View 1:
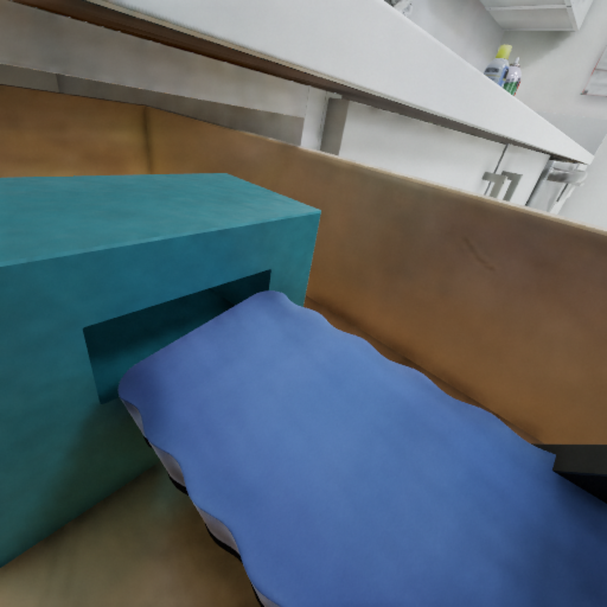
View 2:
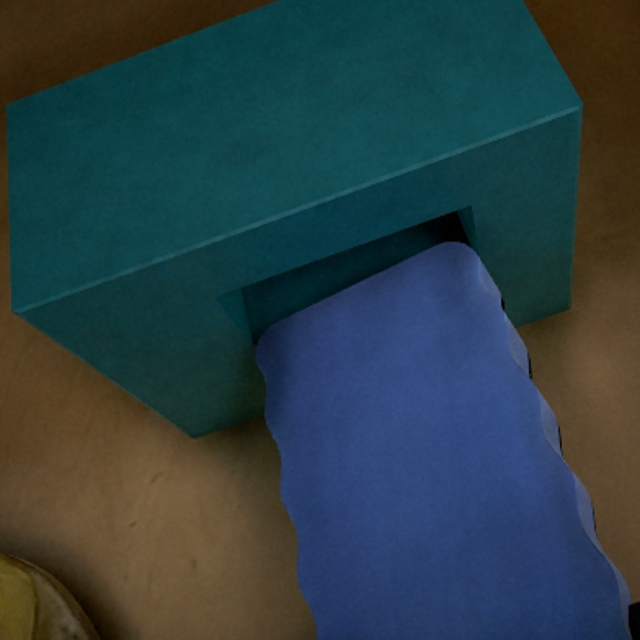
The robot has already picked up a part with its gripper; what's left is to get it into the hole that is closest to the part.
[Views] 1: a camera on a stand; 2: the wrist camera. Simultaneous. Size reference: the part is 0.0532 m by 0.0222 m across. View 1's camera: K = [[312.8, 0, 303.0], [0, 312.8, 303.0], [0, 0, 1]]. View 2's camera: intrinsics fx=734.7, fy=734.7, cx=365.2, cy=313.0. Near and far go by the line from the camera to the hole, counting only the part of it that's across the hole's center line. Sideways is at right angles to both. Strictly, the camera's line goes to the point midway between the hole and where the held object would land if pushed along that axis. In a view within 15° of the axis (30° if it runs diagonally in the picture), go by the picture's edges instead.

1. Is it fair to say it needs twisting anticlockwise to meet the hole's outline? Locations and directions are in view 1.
No
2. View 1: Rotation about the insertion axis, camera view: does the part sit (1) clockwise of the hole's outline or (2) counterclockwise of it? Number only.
2
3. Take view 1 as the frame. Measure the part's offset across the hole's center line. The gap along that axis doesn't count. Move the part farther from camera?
No
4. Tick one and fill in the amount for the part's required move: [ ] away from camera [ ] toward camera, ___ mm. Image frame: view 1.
Toward camera, 8.0 mm
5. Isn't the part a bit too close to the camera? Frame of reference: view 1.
No
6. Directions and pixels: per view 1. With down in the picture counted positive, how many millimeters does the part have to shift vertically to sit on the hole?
-3.2 mm
